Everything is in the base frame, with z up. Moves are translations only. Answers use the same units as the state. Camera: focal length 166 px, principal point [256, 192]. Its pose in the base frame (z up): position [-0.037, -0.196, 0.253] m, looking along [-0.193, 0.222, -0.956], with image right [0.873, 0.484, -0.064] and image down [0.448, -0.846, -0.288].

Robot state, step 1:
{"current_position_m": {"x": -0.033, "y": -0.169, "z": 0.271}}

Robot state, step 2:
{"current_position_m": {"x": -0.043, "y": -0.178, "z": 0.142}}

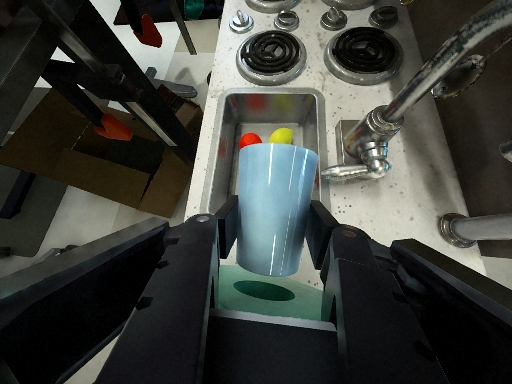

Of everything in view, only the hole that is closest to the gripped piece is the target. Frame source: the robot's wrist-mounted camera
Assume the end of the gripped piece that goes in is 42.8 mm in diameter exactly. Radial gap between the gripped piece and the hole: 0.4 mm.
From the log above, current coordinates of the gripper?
{"x": -0.043, "y": -0.178, "z": 0.142}

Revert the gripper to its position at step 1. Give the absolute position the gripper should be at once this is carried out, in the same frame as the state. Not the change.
{"x": -0.033, "y": -0.169, "z": 0.271}
